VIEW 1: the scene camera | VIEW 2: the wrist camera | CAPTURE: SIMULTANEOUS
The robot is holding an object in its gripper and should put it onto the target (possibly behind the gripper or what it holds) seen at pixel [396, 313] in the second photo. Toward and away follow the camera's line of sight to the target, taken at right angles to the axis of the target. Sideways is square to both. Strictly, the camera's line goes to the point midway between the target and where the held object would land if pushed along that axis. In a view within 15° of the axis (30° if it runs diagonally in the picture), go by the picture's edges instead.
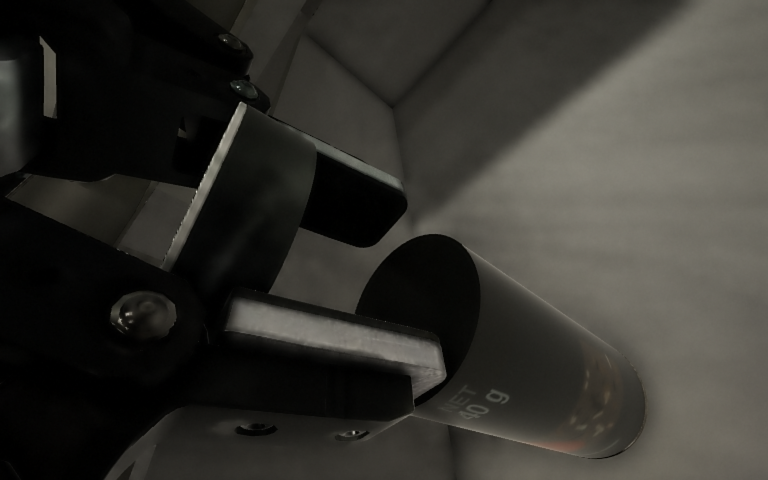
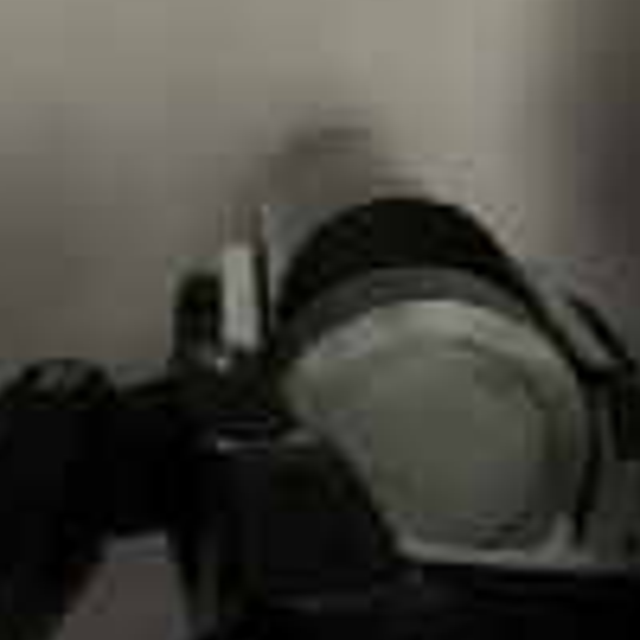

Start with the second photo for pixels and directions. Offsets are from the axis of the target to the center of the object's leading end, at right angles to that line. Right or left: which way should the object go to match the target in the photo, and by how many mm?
Right, 4 mm
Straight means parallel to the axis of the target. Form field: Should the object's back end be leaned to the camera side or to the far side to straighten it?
The back end should be leaned 4° to the camera side.
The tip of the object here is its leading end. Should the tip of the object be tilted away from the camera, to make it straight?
Yes
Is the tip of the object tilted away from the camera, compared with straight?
No
